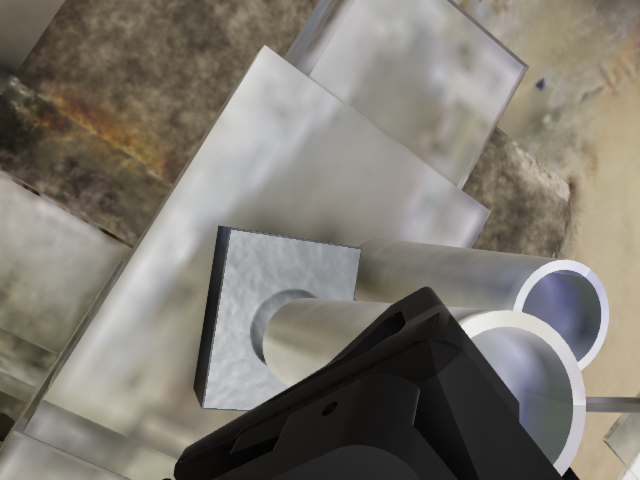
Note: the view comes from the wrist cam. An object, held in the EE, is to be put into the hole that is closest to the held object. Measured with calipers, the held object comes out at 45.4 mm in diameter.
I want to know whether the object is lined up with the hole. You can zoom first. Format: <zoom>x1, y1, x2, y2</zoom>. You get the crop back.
<zoom>200, 210, 380, 390</zoom>
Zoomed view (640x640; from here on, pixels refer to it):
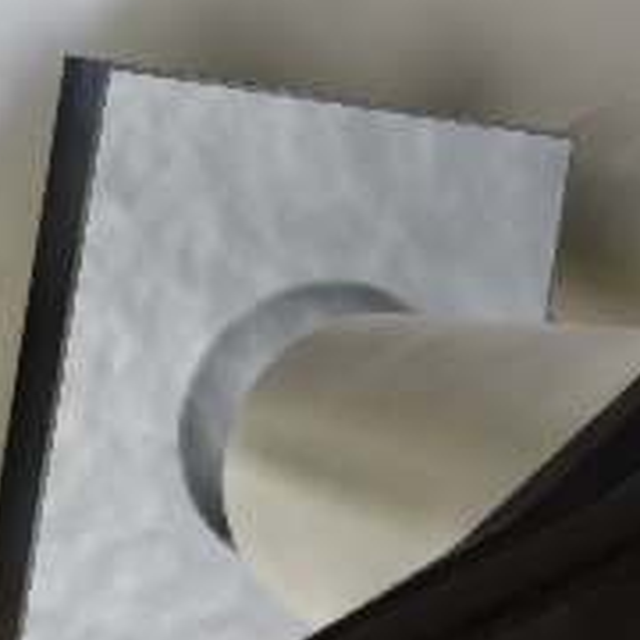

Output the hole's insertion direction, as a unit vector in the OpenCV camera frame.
[-0.32, -0.05, 0.94]

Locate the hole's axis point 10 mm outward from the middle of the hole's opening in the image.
(343, 441)

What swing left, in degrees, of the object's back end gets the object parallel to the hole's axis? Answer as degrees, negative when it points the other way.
-1

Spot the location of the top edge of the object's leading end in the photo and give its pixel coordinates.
(373, 313)

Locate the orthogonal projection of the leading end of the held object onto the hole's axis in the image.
(381, 469)

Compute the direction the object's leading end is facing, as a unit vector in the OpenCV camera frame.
[-0.31, 0.08, 0.95]

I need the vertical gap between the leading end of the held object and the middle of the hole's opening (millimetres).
29.3

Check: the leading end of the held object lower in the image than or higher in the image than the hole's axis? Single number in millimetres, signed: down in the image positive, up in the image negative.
0.7

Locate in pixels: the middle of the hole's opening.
(324, 428)

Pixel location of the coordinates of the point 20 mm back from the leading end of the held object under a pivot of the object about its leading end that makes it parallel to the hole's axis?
(425, 506)

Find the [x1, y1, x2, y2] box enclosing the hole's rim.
[177, 279, 465, 576]

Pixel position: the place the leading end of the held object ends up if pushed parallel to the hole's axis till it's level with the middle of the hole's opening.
(322, 432)

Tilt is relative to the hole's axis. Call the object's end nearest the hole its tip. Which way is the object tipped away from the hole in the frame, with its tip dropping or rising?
dropping

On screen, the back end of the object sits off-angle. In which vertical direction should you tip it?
Down

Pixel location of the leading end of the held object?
(379, 473)

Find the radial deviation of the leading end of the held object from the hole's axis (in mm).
0.8
